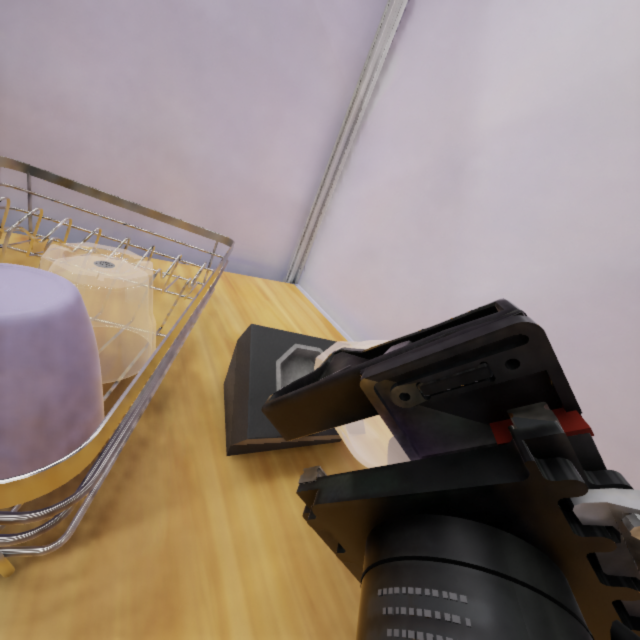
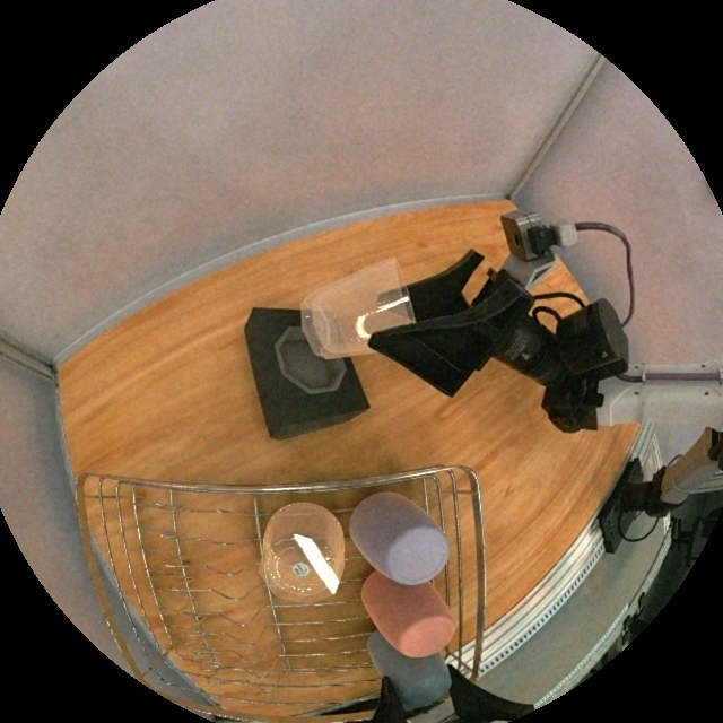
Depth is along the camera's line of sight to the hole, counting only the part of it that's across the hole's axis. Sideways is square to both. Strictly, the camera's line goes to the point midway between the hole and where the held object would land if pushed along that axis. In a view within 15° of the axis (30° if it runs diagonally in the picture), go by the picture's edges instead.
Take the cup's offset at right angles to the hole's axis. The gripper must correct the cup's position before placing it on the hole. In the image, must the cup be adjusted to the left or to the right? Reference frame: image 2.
To the right

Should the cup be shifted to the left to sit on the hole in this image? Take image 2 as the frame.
No

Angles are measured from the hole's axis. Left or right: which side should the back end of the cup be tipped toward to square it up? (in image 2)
Left

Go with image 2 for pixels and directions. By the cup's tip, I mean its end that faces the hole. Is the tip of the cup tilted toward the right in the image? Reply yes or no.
no

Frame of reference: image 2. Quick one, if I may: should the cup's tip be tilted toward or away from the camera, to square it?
Away

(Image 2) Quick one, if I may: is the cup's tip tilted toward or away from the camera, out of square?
Toward

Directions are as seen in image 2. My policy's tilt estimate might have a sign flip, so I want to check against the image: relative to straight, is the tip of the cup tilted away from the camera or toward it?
The tip is tilted toward the camera.

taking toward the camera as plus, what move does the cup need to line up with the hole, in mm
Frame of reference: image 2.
+13.6 mm
